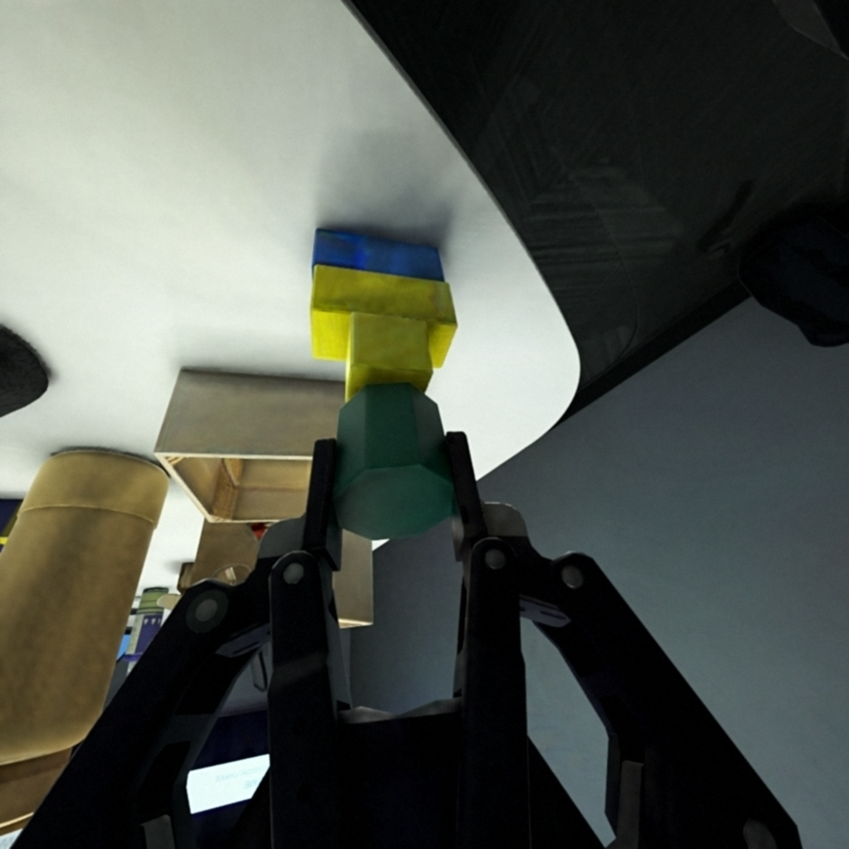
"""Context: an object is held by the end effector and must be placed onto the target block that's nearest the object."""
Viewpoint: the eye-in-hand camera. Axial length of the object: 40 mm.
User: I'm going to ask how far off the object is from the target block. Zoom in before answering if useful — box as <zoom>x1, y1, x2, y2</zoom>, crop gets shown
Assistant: <zoom>270, 310, 570, 610</zoom>
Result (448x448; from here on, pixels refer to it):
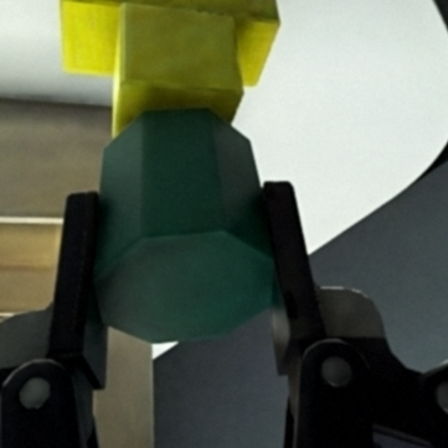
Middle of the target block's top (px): (175, 124)
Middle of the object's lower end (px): (178, 166)
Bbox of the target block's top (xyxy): [110, 81, 247, 158]
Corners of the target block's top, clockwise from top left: (119, 81), (247, 92), (219, 158), (110, 152)
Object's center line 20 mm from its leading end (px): (181, 222)
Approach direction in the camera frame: [-0.09, -0.85, 0.51]
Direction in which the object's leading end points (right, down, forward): [-0.11, -0.66, 0.75]
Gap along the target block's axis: 9 mm
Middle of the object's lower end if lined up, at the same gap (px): (176, 152)
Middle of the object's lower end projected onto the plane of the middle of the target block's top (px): (176, 139)

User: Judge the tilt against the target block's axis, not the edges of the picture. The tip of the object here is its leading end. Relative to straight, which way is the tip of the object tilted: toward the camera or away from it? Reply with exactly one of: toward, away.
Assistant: away

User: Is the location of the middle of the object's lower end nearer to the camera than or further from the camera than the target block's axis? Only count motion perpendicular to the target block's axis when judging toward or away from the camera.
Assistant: Further

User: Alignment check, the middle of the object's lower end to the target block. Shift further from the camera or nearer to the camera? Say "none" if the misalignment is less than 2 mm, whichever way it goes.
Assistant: Nearer

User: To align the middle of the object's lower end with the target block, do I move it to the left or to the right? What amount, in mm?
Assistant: 0 mm
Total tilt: 17°
